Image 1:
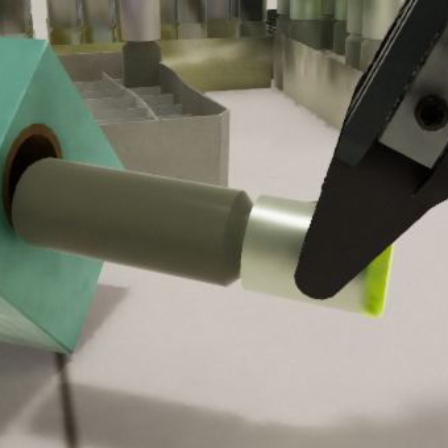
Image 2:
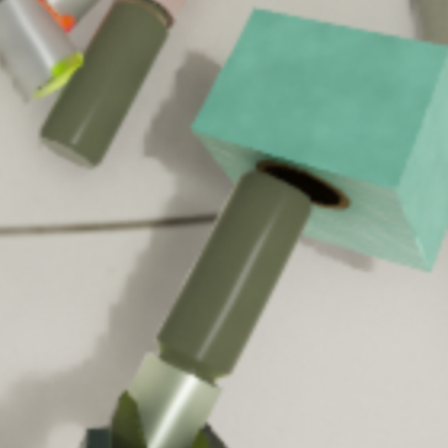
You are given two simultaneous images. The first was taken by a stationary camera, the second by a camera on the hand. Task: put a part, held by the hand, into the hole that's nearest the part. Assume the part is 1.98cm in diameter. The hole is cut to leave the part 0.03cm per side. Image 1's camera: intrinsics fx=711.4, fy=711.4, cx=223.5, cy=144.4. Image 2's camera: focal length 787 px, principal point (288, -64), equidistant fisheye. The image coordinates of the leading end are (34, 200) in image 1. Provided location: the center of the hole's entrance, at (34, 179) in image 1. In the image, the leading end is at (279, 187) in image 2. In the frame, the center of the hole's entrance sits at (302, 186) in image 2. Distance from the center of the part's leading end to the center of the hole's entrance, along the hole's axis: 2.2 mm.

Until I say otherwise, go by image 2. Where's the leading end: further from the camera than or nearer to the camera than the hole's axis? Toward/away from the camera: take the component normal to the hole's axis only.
further
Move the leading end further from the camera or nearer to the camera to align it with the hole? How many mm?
2 mm nearer
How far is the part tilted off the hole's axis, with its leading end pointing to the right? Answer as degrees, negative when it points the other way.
+1.4
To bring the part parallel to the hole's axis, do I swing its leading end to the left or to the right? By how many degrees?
1.4° left
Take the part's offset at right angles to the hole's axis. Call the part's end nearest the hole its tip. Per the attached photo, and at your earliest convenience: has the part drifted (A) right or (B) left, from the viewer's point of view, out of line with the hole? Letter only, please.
B
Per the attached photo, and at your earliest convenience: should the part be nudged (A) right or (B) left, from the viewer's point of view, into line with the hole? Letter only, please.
A
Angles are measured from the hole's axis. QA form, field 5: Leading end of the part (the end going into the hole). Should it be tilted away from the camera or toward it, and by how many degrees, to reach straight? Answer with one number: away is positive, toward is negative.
3.3°
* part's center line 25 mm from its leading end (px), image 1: (137, 220)
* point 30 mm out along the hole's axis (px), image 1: (157, 192)
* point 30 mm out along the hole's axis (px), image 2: (251, 295)
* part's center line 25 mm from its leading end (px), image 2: (234, 277)
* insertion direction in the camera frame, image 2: [0.40, -0.74, 0.54]
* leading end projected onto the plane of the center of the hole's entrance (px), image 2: (282, 179)
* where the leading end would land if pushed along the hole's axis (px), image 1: (25, 199)
